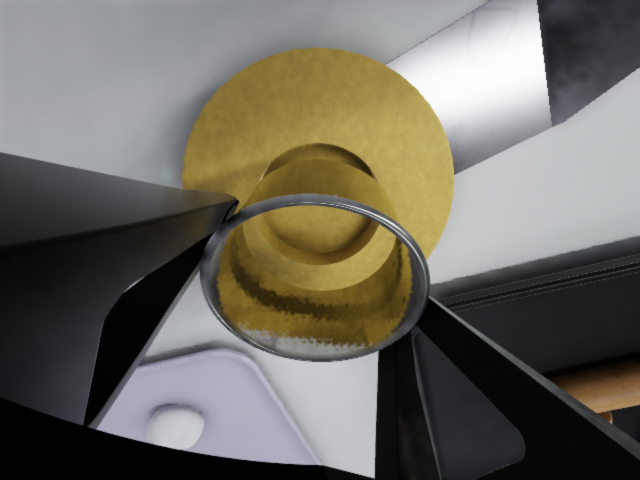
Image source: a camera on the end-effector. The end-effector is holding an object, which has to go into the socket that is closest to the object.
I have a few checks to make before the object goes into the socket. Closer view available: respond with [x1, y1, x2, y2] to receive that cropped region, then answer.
[180, 50, 420, 290]
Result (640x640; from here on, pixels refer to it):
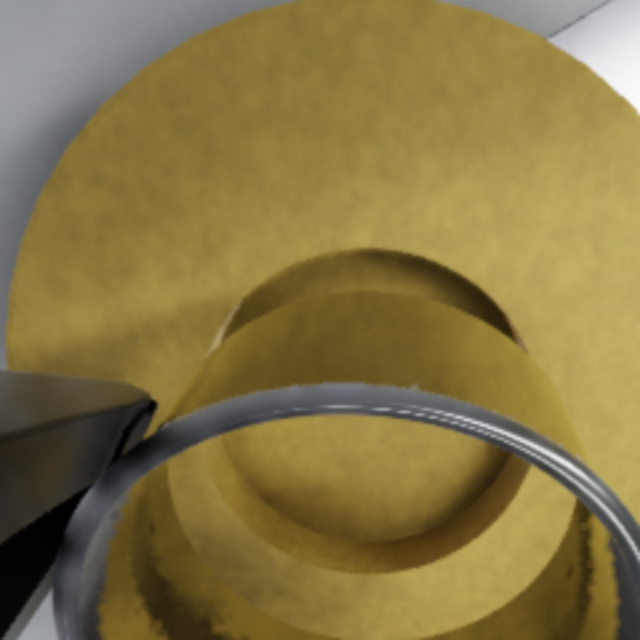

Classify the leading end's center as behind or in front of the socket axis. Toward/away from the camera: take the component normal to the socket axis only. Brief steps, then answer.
Leading end at (370, 497), socket at (368, 430)
Gap along the axis ≈ 27.6 mm
Pushed straight in, it lands at (371, 434)
Its miss has a component of 4.7 px away from the viewer
Scale that way ≈ 4.82 px/mm
Offset = 4.7 / 4.82 = 1.0 mm
So: Behind

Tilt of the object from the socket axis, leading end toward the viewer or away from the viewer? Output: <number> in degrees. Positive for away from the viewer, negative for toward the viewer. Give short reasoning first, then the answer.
Leading end at (370, 497)
20 mm back along its center line: (363, 579)
If it were straight, that would be at (369, 563)
The difference has a component of 16.3 px away from the viewer
At about 6.32 px/mm, that's 16.3 / 6.32 = 2.6 mm
Its tail end leans asin(2.6 / 20) = 7° that way, so its leading end points toward the viewer
So: -7

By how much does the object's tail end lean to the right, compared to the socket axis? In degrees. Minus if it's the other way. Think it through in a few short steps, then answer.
Leading end at (370, 497)
20 mm back along its center line: (363, 579)
If it were straight, that would be at (369, 563)
The difference has a component of 6.2 px to the left
At about 7.46 px/mm, that's 6.2 / 7.46 = 0.8 mm
Its tail end leans asin(0.8 / 20) = 2° that way, so its leading end points to the right
So: -2
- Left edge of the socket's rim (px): (197, 426)
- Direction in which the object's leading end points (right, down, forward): [0.05, -0.57, 0.82]
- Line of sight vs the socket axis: 21°
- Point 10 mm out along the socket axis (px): (367, 449)
